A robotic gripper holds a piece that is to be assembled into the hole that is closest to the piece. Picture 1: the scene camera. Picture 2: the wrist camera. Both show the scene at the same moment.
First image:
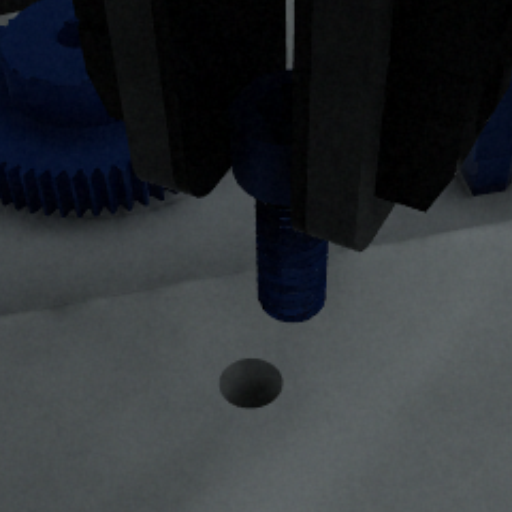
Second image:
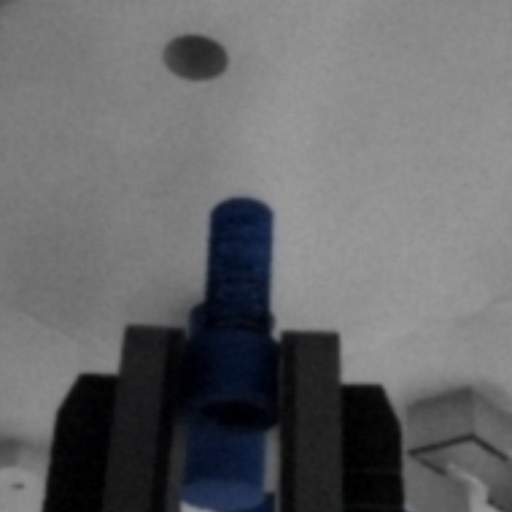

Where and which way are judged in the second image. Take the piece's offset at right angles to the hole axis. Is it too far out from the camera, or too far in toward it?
Too far out from the camera, 1.9 mm.
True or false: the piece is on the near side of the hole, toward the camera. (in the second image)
False
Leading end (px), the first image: (291, 297)
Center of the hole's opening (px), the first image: (250, 382)
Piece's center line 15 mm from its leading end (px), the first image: (290, 206)
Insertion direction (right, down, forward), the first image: [0.12, 0.65, 0.75]
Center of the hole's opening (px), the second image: (195, 59)
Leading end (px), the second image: (242, 213)
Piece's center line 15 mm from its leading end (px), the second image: (235, 313)
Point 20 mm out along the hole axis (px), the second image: (184, 175)
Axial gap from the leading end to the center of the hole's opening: 24.0 mm
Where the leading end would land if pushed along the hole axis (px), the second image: (250, 73)
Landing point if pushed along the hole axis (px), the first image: (292, 414)
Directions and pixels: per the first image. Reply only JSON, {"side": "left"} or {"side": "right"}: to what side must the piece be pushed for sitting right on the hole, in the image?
{"side": "left"}
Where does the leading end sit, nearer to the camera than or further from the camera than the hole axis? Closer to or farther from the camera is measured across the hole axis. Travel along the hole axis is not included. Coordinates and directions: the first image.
Nearer
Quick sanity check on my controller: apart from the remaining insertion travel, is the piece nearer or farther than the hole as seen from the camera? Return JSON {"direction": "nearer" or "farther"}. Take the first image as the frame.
{"direction": "nearer"}
